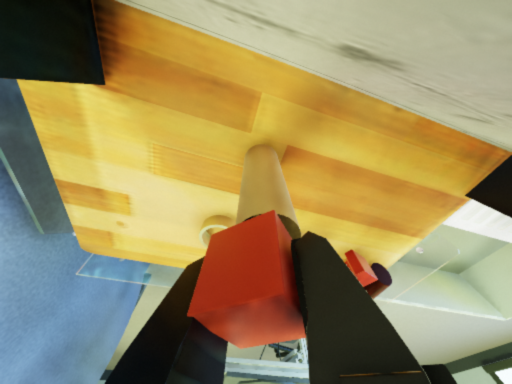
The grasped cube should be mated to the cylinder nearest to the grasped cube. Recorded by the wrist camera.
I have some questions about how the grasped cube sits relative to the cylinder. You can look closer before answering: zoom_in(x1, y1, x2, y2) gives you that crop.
zoom_in(150, 184, 350, 384)
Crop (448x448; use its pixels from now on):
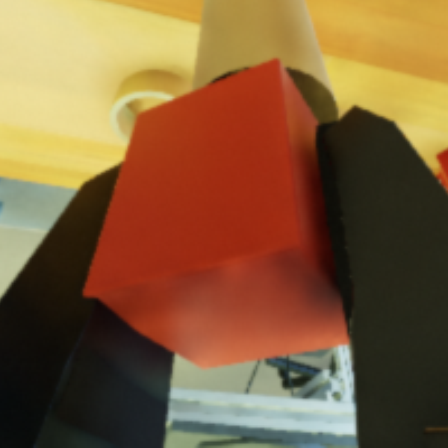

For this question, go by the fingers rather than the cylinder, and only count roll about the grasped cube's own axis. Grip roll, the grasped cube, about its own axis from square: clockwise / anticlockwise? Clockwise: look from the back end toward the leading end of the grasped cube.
Anticlockwise

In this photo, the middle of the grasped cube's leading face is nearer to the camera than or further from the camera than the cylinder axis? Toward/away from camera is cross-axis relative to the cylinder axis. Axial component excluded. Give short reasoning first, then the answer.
Leading end at (242, 134), cylinder at (263, 123)
Gap along the axis ≈ 0.5 mm
Pushed straight on, it lands at (242, 131)
Its miss has a component of 8.0 px further from the camera
Scale that way ≈ 3.5 px/mm
Offset = 8.0 / 3.5 = 2.3 mm
So: Further
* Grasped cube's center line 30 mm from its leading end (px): (241, 318)
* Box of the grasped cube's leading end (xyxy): [136, 54, 338, 193]
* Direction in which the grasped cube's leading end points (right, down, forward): [0.01, -0.55, 0.84]
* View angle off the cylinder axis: 48 degrees
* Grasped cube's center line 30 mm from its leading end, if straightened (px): (246, 317)
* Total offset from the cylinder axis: 4.8 mm
